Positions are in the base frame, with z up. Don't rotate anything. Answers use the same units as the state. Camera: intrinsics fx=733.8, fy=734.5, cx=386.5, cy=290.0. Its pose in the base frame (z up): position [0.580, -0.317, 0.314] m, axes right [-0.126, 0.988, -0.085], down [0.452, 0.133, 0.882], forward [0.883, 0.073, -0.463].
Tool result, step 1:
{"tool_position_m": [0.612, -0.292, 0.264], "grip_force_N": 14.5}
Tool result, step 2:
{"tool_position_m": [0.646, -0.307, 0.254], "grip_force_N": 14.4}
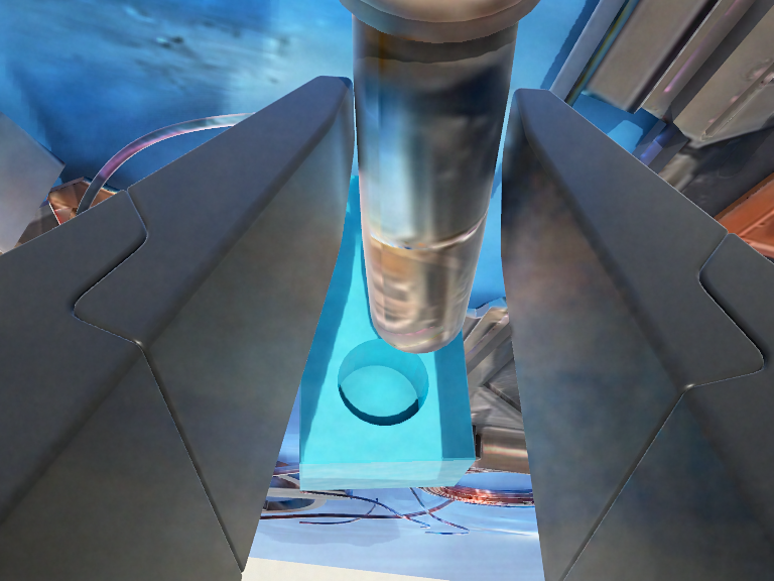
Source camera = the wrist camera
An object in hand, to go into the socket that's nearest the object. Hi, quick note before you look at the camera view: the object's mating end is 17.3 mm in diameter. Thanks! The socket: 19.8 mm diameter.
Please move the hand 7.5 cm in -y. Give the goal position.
[0.646, -0.382, 0.254]
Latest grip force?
14.4 N
